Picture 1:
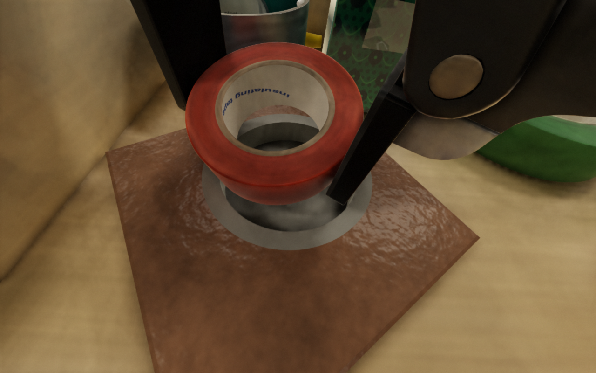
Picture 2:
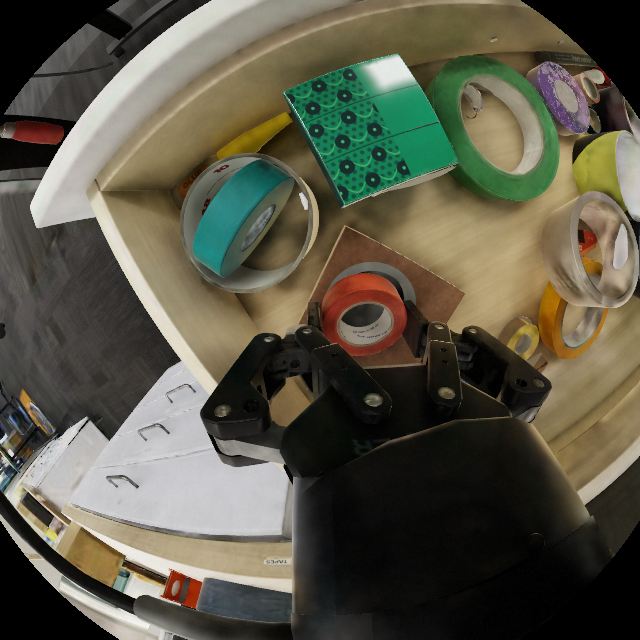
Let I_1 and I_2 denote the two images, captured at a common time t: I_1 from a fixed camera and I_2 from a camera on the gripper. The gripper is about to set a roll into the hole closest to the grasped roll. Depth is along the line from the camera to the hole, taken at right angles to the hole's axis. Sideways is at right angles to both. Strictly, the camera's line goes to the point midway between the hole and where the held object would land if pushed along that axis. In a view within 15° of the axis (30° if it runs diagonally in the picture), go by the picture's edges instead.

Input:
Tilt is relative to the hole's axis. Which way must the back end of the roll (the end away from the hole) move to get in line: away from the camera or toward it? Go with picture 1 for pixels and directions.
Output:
Away from the camera
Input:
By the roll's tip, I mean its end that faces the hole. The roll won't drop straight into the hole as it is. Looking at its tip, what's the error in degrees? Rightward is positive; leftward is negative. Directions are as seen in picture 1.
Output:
+4°
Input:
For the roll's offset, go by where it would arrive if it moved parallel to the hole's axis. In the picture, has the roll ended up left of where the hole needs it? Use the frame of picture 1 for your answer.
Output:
Yes
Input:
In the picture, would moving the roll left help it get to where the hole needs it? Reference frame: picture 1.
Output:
No
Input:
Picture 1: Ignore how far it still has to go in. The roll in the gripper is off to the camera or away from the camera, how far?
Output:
Away from the camera, 7.0 mm.
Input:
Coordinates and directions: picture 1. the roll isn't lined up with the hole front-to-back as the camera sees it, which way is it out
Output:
back, away from the camera
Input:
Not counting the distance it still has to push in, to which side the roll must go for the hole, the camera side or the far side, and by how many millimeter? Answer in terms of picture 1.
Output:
To the camera side, 7.0 mm.
